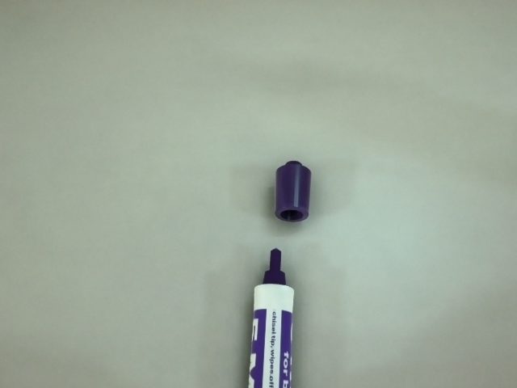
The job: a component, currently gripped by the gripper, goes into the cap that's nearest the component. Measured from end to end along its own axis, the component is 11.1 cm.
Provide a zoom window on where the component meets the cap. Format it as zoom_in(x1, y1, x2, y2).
zoom_in(210, 160, 380, 330)
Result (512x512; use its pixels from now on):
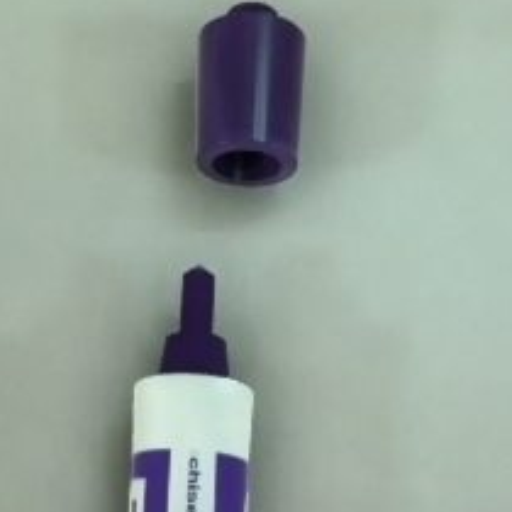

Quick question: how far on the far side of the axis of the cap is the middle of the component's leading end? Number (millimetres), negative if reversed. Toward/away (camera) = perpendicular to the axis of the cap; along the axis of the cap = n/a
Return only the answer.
-0.6

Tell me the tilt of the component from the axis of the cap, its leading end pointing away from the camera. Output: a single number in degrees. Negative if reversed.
0

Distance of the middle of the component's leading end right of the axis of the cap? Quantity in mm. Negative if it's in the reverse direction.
-6.5

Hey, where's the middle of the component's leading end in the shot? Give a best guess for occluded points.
(199, 263)

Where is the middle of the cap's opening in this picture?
(246, 165)

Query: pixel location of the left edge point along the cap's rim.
(211, 164)

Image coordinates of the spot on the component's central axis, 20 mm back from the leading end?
(193, 395)

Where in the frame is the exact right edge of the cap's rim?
(281, 167)

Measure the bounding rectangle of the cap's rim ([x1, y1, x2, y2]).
[211, 150, 281, 181]

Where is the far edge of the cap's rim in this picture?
(245, 181)

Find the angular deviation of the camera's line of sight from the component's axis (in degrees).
69

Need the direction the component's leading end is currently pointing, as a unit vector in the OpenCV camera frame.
[0.07, -0.87, 0.49]

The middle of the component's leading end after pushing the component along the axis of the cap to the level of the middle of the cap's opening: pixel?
(205, 161)

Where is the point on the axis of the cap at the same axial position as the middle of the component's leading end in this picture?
(242, 267)

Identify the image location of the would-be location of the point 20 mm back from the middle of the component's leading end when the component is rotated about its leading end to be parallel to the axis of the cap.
(191, 395)

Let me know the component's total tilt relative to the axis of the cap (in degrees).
1
